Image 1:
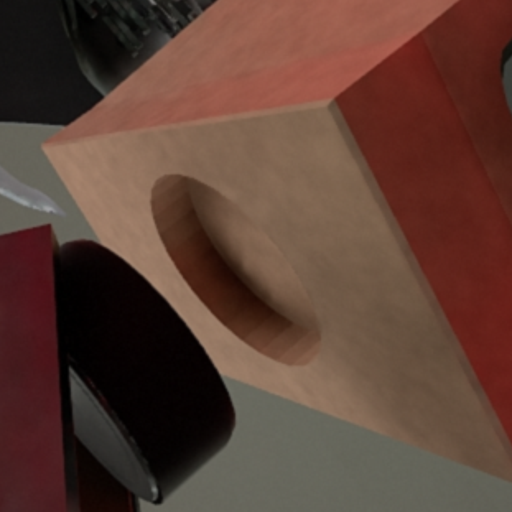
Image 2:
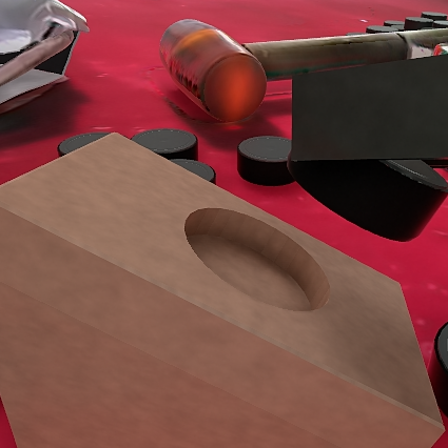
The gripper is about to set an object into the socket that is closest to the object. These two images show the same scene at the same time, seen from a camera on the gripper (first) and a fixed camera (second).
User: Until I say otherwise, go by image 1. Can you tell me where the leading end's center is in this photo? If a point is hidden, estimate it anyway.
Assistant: (149, 337)
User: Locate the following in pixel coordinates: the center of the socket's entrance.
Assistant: (229, 272)
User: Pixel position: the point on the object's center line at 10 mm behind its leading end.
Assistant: (93, 383)
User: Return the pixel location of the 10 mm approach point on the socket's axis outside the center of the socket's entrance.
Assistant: (182, 310)
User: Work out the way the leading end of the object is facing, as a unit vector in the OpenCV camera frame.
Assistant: [0.77, -0.58, 0.27]
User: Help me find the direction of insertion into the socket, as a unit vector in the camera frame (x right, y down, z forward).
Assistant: [0.77, -0.58, 0.27]
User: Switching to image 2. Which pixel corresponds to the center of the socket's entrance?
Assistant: (260, 254)
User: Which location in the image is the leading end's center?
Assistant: (350, 197)
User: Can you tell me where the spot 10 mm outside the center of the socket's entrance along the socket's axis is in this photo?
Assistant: (280, 219)
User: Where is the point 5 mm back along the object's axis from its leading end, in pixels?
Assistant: (361, 179)
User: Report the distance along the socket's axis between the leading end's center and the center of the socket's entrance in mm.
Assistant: 20.6 mm
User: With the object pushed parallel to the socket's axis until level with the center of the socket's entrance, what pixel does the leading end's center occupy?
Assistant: (306, 268)
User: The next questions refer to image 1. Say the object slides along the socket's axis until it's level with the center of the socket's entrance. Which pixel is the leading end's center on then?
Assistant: (256, 249)
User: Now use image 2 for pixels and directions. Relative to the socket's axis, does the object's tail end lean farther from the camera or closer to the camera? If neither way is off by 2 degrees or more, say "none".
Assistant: none
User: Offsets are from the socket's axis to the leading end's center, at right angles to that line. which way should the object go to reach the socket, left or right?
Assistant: left
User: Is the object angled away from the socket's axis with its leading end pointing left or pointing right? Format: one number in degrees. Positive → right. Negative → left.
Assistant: 0.2
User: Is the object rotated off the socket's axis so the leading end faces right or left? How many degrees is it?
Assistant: 0.2 degrees right
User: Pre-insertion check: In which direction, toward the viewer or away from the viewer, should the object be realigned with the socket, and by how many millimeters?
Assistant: Toward the viewer, 7.1 mm
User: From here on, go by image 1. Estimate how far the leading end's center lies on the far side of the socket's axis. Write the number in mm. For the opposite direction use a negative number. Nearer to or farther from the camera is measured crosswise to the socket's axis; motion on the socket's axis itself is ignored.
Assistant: -13.0
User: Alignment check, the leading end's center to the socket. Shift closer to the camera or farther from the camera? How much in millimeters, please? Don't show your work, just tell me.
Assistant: 13.0 mm farther
